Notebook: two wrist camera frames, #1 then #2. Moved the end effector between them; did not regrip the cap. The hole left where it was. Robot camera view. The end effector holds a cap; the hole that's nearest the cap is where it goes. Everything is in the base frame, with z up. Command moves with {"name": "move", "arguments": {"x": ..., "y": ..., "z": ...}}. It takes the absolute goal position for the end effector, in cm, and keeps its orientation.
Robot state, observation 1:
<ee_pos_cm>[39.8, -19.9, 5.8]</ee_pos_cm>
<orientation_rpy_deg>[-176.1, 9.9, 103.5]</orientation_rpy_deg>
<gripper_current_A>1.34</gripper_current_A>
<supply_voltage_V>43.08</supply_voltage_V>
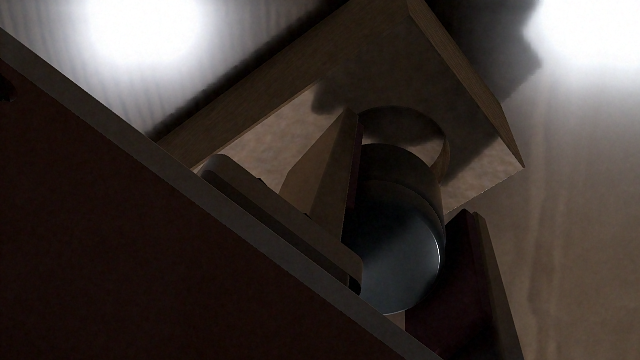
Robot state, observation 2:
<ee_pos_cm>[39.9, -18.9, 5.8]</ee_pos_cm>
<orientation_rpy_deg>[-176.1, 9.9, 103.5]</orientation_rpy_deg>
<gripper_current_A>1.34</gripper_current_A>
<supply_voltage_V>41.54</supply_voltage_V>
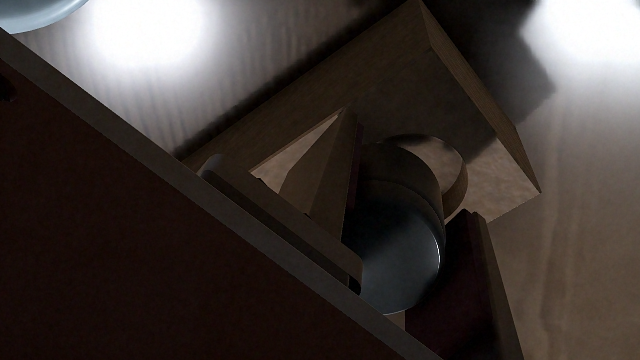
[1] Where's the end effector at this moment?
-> [39.9, -18.9, 5.8]
